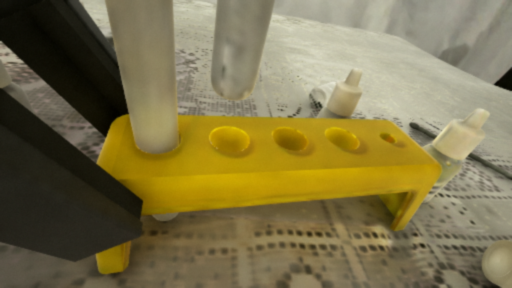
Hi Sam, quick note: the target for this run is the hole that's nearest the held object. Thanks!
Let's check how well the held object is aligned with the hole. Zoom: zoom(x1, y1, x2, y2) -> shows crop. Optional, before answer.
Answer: zoom(100, 0, 340, 240)
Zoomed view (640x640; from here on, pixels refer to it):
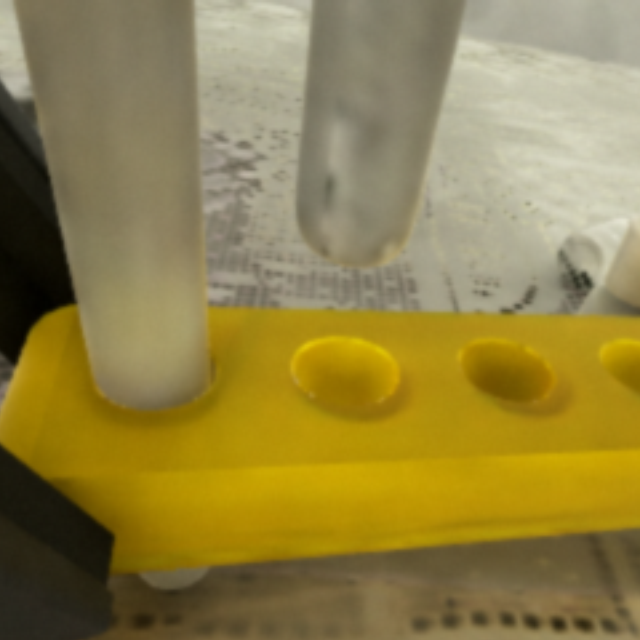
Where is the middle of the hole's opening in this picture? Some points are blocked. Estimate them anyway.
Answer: [346, 369]
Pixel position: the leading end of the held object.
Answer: [349, 249]
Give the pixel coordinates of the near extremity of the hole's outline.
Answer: [342, 403]
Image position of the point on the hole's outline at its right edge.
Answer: [397, 375]
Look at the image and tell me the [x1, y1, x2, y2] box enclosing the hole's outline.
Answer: [293, 338, 397, 403]
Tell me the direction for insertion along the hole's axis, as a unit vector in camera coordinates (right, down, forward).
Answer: [-0.18, 0.76, 0.62]
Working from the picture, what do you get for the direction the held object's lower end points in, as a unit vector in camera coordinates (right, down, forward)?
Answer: [-0.21, 0.76, 0.61]
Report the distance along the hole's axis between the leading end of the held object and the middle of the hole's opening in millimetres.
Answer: 19.7 mm
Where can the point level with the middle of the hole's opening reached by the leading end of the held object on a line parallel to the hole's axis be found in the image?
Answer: [335, 362]
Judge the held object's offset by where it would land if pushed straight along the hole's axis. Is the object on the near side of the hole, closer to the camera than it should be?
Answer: No
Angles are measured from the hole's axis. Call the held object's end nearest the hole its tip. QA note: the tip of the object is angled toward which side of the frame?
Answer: Left
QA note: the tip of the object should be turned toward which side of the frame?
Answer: Right
